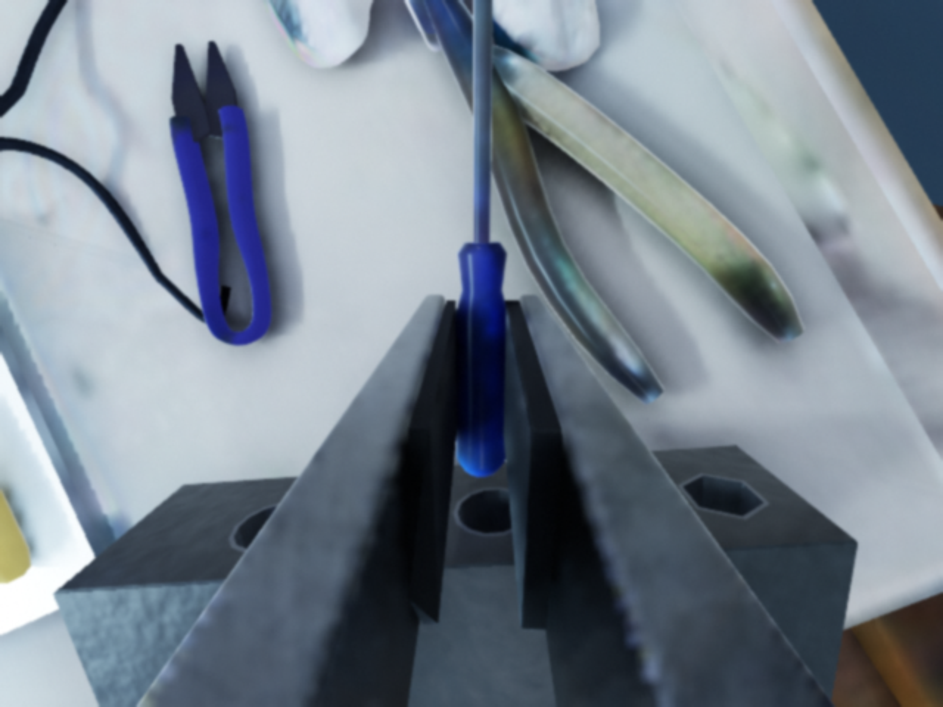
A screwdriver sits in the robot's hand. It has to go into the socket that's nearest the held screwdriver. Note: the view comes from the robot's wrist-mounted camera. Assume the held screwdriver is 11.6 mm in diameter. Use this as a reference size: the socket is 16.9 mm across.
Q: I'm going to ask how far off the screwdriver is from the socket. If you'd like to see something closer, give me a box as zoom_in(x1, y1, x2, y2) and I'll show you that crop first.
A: zoom_in(340, 280, 690, 630)
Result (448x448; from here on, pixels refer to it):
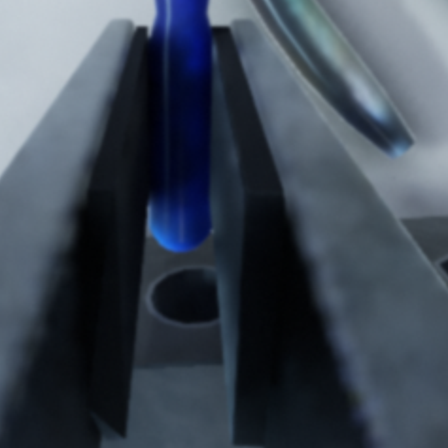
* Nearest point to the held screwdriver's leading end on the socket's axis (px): [190, 236]
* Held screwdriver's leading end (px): [180, 238]
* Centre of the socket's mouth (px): [195, 293]
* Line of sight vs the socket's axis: 55°
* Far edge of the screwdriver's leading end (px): [179, 223]
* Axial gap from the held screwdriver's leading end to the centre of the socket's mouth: 11.9 mm
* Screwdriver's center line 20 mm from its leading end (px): [181, 136]
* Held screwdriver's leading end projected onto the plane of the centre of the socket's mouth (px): [186, 296]
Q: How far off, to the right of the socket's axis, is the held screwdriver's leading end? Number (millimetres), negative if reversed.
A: -1.8
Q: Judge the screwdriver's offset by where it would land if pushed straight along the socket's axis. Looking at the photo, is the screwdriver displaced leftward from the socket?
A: Yes
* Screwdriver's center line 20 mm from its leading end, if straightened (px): [171, 133]
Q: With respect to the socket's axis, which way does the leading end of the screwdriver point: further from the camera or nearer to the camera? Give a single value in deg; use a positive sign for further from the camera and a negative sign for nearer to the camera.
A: +5
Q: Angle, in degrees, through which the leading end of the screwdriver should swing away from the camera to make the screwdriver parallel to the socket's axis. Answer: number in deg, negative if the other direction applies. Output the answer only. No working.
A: -5
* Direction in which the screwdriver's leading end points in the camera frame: [0.00, 0.94, 0.33]
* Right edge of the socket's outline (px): [240, 289]
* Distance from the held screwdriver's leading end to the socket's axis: 1.9 mm
